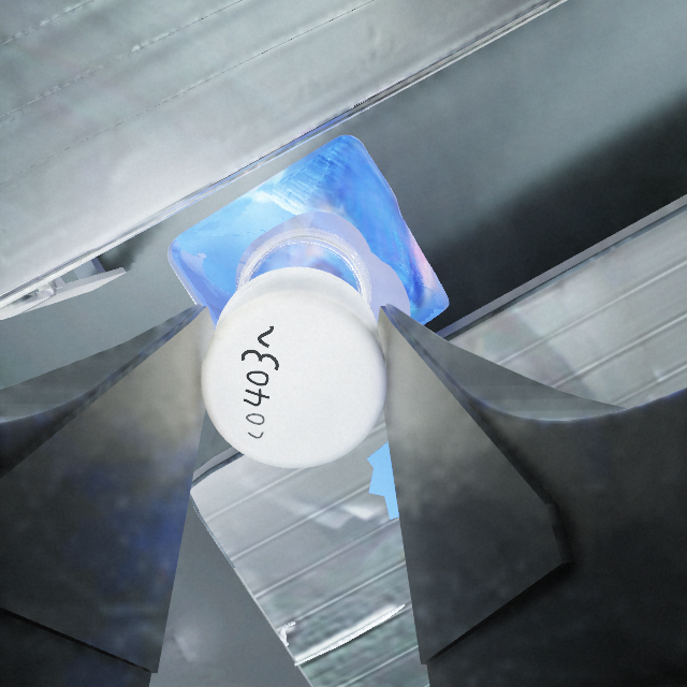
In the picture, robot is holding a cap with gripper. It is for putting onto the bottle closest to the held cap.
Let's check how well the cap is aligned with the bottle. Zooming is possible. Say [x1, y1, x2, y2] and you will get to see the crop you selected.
[120, 150, 450, 480]
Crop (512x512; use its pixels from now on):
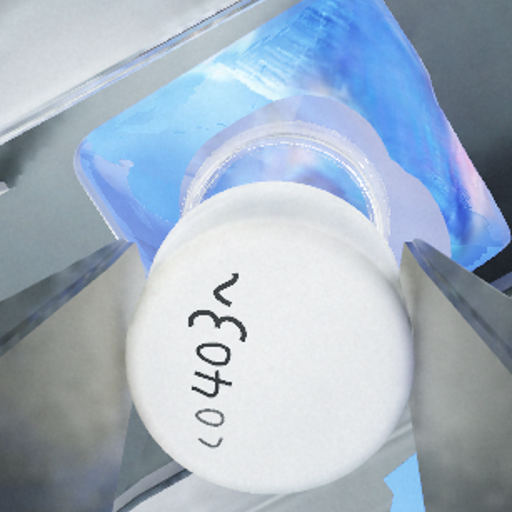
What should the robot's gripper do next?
Tilt the cap's tail end 6° toward the top of the picture, pivoting on its leading end. Shift the cap 9.9 mm toward the top of the picture. Then push it straight on.
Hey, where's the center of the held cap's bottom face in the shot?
(276, 307)
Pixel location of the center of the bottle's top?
(281, 240)
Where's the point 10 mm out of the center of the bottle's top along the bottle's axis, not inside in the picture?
(280, 249)
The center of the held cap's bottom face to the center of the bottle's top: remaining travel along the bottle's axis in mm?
Can't tell exactly when looking along the axis: about 0 to 15 mm. A look from the side would settle it.
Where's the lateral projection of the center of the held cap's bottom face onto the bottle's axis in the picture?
(280, 245)
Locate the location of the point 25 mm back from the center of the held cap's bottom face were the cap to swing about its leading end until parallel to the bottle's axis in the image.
(273, 348)
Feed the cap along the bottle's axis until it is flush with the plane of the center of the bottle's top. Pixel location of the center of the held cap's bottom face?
(277, 300)
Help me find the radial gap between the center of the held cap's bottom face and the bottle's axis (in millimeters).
9.9 mm
